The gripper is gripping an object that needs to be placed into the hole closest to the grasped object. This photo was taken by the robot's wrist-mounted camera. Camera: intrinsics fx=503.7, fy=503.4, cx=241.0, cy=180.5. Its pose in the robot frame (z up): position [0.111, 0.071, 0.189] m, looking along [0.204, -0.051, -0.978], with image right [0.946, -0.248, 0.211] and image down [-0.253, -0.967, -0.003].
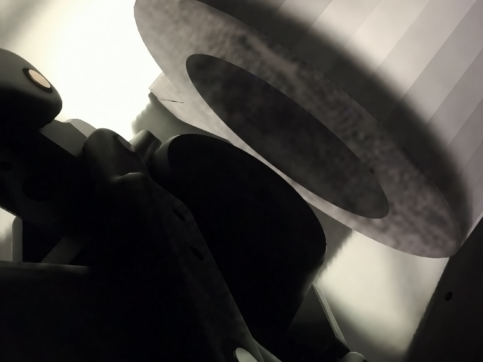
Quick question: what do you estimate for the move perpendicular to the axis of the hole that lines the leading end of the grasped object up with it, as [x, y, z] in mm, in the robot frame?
[-1.6, 2.1, 5.4]
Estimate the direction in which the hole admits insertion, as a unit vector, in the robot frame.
[0.81, 0.59, 0.00]
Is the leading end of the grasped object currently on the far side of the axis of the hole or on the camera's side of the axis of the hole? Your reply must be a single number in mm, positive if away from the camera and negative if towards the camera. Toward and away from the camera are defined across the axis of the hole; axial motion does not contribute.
+5.8
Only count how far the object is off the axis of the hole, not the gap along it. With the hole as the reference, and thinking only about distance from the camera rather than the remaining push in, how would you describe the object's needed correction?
Closer to the camera
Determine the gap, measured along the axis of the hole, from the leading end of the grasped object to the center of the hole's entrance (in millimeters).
13.3 mm
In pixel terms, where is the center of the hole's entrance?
(282, 142)
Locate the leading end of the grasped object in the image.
(250, 193)
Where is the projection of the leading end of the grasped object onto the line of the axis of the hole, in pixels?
(247, 186)
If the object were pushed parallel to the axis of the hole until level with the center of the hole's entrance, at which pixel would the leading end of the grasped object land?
(283, 150)
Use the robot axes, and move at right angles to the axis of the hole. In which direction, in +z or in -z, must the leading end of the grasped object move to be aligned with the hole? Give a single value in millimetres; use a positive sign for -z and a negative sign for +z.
-5.4
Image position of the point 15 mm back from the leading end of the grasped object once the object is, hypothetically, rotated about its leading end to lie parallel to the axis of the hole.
(211, 242)
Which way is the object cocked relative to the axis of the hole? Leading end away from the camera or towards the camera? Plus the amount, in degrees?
towards, 31 degrees
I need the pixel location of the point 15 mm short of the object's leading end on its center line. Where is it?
(217, 236)
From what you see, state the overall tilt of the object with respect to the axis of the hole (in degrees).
31 degrees
